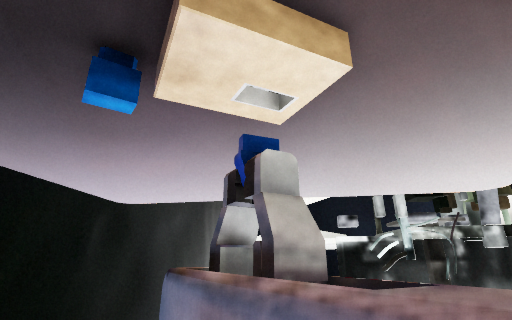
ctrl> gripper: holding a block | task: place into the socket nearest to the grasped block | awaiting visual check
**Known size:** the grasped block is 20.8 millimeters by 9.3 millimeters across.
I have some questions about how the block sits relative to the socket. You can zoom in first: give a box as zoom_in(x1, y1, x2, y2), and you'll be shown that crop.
zoom_in(190, 60, 330, 200)
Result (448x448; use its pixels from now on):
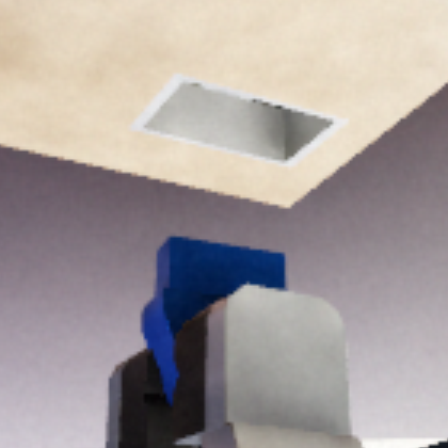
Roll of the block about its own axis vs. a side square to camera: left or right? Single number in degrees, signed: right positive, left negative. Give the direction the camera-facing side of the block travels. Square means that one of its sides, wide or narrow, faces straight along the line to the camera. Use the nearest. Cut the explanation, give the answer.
+20
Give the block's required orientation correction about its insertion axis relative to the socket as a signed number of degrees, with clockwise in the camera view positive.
7°
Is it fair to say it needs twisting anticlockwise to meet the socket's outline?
No
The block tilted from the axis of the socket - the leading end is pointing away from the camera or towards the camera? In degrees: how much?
0°
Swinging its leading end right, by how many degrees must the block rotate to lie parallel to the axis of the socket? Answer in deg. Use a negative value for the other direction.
-1
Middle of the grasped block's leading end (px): [221, 252]
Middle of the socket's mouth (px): [238, 124]
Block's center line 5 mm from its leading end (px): [220, 284]
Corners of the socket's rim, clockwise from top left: [180, 78], [336, 120], [287, 163], [141, 128]
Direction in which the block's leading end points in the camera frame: [0.01, -0.94, 0.34]
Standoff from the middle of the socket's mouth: 21.1 mm
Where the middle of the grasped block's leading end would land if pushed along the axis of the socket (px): [219, 126]
